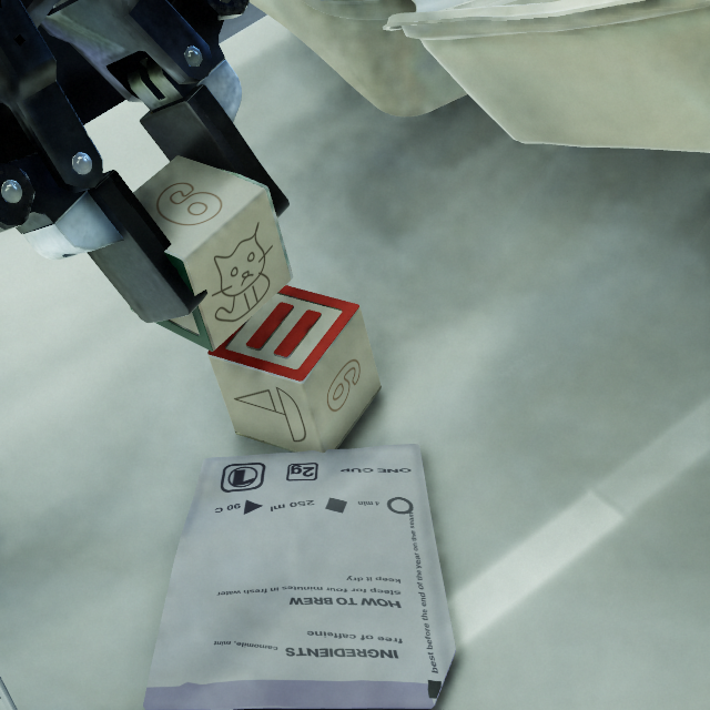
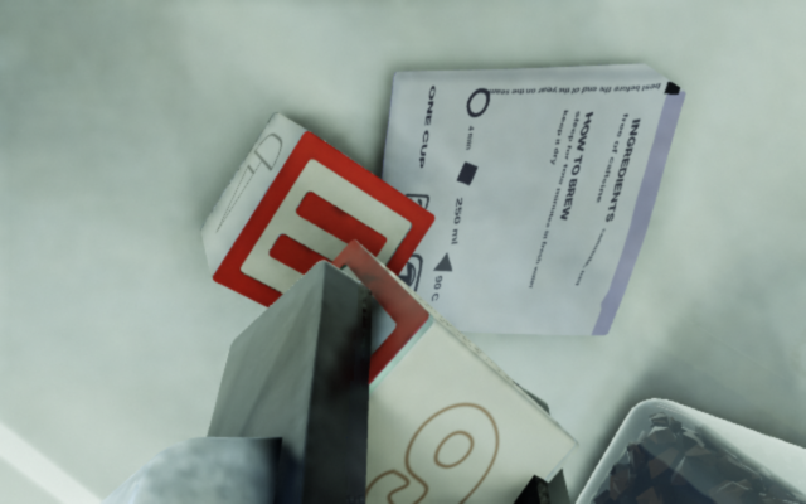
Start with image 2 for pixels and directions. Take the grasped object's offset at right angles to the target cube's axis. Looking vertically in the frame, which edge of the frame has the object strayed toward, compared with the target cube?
The bottom edge
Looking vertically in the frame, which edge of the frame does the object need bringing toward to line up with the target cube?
The top edge
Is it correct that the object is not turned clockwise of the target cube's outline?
No
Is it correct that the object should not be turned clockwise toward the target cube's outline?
Yes
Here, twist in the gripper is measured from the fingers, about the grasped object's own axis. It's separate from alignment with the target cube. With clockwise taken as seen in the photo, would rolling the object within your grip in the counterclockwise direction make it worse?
No
